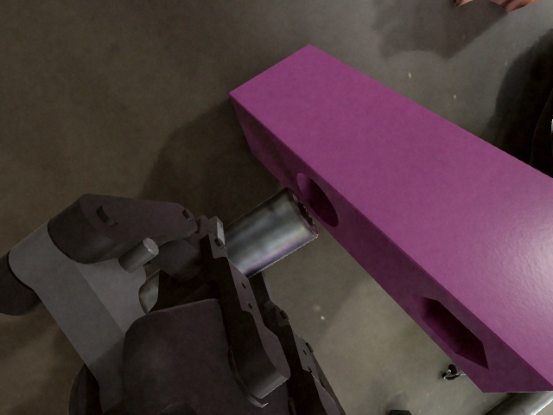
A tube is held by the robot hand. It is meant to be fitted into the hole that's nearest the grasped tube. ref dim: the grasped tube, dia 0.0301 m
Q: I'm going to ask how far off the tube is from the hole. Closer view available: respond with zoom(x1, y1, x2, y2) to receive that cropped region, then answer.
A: zoom(200, 100, 380, 280)
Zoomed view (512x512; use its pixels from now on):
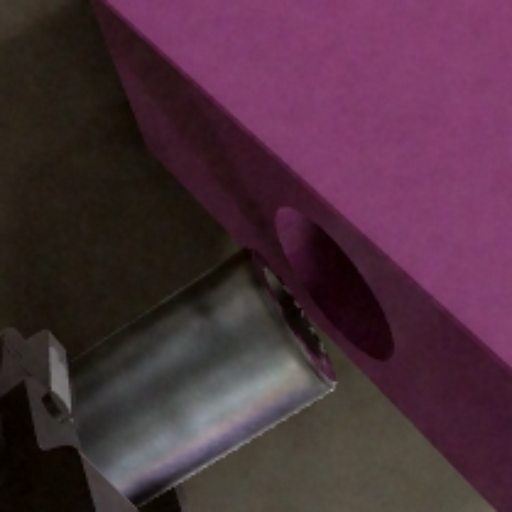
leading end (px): [294, 314]
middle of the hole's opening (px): [332, 285]
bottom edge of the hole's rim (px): [387, 360]
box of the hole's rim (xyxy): [275, 207, 393, 360]
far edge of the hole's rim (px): [312, 299]
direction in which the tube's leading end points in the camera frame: [0.83, -0.53, -0.20]
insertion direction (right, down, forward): [0.80, -0.57, 0.17]
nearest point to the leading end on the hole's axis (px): [298, 309]
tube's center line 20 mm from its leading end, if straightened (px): [205, 379]
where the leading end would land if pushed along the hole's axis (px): [327, 290]
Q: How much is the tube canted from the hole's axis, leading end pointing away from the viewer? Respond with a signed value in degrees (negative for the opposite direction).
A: -21
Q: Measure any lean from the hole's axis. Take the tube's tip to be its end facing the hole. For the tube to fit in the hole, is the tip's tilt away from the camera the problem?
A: No
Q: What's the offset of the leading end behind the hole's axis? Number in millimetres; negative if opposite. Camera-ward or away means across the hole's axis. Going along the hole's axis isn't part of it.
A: 4.4
